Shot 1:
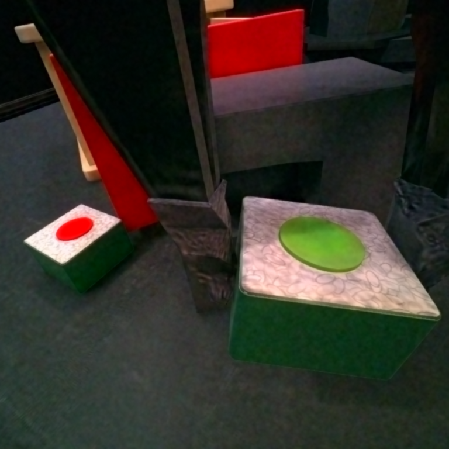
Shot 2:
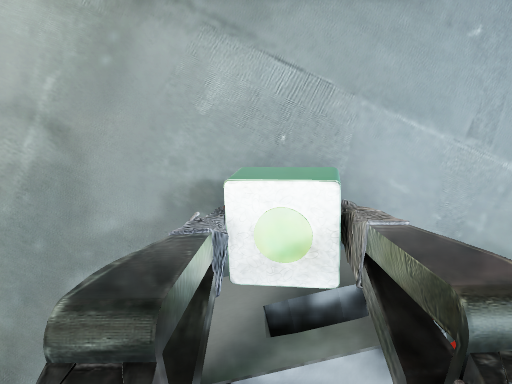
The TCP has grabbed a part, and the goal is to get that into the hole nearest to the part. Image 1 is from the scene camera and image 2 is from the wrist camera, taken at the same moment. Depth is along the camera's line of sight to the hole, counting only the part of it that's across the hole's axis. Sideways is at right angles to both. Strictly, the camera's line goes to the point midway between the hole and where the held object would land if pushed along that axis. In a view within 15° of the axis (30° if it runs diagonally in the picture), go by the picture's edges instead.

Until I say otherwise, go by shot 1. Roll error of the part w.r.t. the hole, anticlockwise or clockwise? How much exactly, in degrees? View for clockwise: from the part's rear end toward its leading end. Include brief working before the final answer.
Across its leading end, its midline runs from [238, 225] to [359, 241]
Matched to the hole, that would run from [238, 237] to [363, 229]
So it's rolled about 13° clockwise
Answer: 13° clockwise

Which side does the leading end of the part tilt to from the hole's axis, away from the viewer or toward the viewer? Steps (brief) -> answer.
If it were straight, the part would be seen about 44° from end-on
It's seen about 37° from end-on
Its rear end leans 44 - 37 = 7° toward the viewer, so its leading end points away from the viewer
Answer: Away

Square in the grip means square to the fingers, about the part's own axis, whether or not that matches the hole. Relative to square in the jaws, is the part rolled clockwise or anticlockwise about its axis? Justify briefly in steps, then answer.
Across its leading end, its midline runs from [238, 225] to [359, 241]
Square in the fingers, that would run from [237, 234] to [362, 232]
So it's rolled about 10° clockwise
Answer: Clockwise

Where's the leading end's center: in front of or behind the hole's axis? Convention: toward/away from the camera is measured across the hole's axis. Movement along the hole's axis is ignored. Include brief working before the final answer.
Shot 1: leading end at [299, 233], hole at [260, 202]
Shot 2: leading end at [286, 273], hole at [318, 308]
Let g be the gap along the axis, d the offset away from shot 1's camera, and s the offset to the right in shot 1
s ≈ 6.9 mm
In shot 1 it looks 13.1 mm out along the axis: 0.59 g + 0.81 d - 0.05 s = 13.1
In shot 2 it looks 14.2 mm out along the axis: 0.89 g + 0.41 d - 0.18 s = 14.2
Solving: g = 14.6 mm, d = 6.0 mm
Answer: Behind
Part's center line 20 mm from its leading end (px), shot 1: [310, 280]
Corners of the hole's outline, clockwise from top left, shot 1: [194, 178], [323, 157], [317, 223], [207, 241]
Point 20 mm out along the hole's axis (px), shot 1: [276, 241]
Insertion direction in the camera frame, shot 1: [-0.12, -0.60, 0.79]
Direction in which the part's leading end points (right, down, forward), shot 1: [0.07, -0.56, 0.83]
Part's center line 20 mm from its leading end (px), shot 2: [285, 220]
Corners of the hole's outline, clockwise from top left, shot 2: [262, 305], [363, 282], [386, 312], [266, 340]
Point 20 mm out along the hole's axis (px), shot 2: [307, 256]
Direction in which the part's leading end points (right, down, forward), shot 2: [0.04, 0.97, 0.25]
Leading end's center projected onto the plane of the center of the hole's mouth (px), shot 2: [294, 309]
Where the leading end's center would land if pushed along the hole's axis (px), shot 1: [285, 207]
